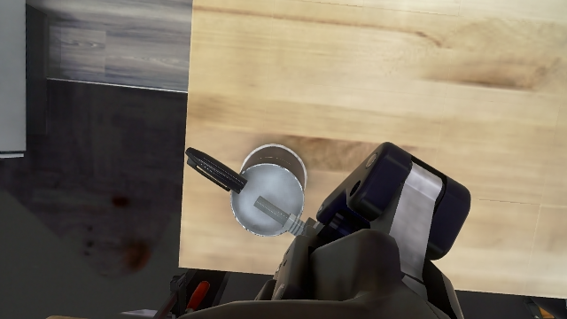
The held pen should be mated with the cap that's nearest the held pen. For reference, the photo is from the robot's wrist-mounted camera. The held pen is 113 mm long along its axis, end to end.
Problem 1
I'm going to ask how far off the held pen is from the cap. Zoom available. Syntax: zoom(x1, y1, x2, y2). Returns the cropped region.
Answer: zoom(220, 150, 320, 250)
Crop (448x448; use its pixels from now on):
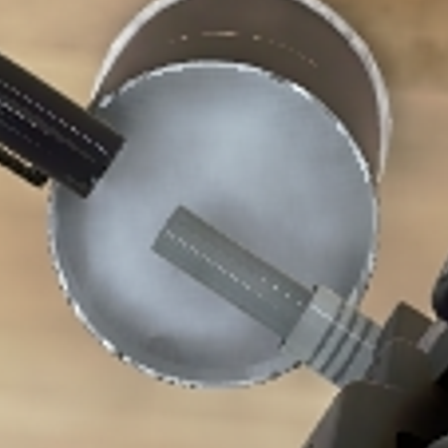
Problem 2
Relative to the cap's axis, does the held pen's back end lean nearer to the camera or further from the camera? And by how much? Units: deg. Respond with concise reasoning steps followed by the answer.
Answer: If it were straight, the held pen would be seen about 94° from end-on
It's seen about 85° from end-on
Its back end leans 94 - 85 = 9° nearer to the camera, so its leading end points further from the camera
So: Nearer, 9°
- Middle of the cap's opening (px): (106, 168)
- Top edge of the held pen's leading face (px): (181, 204)
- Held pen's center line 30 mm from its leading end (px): (316, 327)
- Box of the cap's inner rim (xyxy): [88, 144, 123, 194]
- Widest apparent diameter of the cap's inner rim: 61 px
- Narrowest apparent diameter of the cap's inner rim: 1 px
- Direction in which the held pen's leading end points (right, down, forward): [-0.84, -0.54, 0.09]
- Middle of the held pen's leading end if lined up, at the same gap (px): (172, 212)
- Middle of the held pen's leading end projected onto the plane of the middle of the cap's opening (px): (97, 181)
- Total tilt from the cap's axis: 9°
